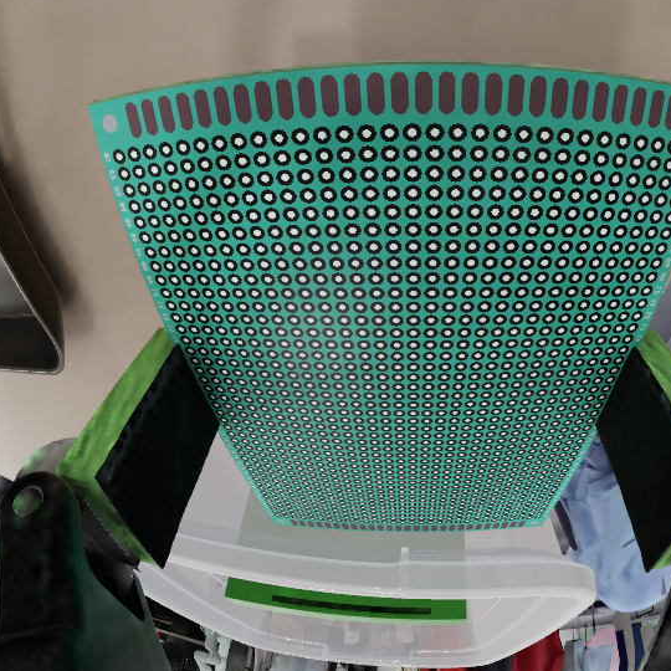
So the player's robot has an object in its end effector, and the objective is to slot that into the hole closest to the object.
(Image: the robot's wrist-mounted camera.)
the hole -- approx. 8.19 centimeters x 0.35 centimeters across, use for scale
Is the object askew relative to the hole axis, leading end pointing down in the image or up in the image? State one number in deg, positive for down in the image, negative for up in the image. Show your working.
Leading end at (407, 529)
50 mm back along its center line: (406, 442)
If it were straight, that would be at (410, 442)
The difference has a component of 0.4 px down in the image
At about 4.1 px/mm, that's 0.4 / 4.1 = 0.1 mm
Its tail end leans asin(0.1 / 50) = 0° that way
Answer: 0

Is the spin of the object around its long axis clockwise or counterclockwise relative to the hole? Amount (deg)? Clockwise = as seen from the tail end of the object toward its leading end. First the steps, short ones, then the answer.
Across its leading end, its midline runs from (274, 522) to (541, 523)
Matched to the hole, that would run from (275, 519) to (541, 525)
So it's rolled about 1° counterclockwise
Answer: 1 deg counterclockwise

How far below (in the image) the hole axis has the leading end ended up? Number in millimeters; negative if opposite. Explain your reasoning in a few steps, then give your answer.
Leading end at (407, 529), hole at (349, 607)
Gap along the axis ≈ 113.7 mm
Pushed straight in, it lands at (404, 604)
Its miss has a component of 3.7 px up in the image
Scale that way ≈ 1.78 px/mm
Offset = 3.7 / 1.78 = 2.1 mm
Answer: -2.1

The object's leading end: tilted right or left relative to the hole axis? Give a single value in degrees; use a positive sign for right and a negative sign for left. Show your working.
Leading end at (407, 529)
50 mm back along its center line: (406, 442)
If it were straight, that would be at (410, 442)
The difference has a component of 3.7 px left
At about 4.96 px/mm, that's 3.7 / 4.96 = 0.7 mm
Its tail end leans asin(0.7 / 50) = 1° that way, so its leading end points right
Answer: 1
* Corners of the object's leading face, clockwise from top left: (275, 519), (540, 521), (541, 526), (274, 524)
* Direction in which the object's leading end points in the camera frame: [0.03, 0.80, 0.60]
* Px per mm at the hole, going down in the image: 1.8
